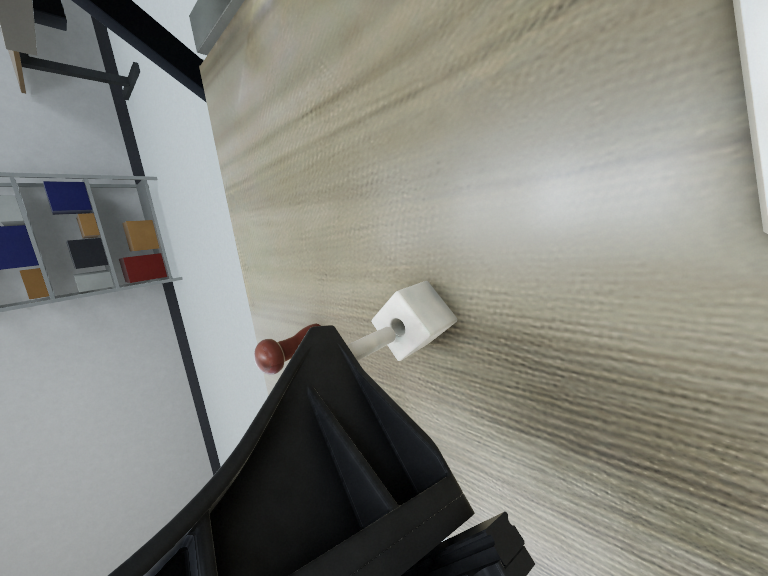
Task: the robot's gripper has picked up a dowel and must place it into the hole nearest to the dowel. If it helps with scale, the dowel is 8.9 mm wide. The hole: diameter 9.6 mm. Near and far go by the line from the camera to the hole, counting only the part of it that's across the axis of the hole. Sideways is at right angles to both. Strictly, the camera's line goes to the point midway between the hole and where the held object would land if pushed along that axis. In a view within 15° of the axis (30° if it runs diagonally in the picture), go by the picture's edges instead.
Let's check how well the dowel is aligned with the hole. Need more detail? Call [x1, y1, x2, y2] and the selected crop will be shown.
[340, 290, 440, 390]
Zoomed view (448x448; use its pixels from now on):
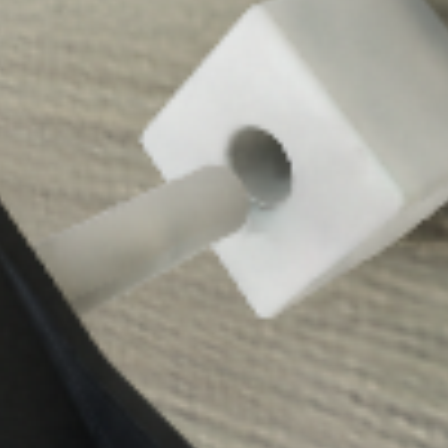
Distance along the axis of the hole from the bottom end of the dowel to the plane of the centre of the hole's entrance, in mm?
2.6 mm
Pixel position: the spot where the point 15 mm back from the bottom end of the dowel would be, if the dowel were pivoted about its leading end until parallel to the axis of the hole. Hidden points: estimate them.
x=132, y=242
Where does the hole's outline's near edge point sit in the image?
x=284, y=155
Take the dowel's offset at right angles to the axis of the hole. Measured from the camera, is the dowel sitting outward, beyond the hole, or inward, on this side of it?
Outward
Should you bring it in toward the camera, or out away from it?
In toward the camera
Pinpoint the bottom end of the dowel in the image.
x=220, y=198
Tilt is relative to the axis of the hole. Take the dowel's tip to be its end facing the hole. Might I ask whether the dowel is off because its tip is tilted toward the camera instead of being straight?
No
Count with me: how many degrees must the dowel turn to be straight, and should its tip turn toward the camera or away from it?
6 degrees, toward the camera.
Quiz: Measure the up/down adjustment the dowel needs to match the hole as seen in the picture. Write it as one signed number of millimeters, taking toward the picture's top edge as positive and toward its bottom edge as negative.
+1.2 mm
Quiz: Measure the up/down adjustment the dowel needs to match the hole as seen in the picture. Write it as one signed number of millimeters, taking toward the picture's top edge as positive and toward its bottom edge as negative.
+1.2 mm
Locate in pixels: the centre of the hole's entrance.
x=256, y=169
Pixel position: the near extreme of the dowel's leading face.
x=245, y=185
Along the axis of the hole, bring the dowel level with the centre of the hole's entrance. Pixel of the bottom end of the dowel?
x=235, y=191
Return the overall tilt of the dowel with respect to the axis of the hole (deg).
6
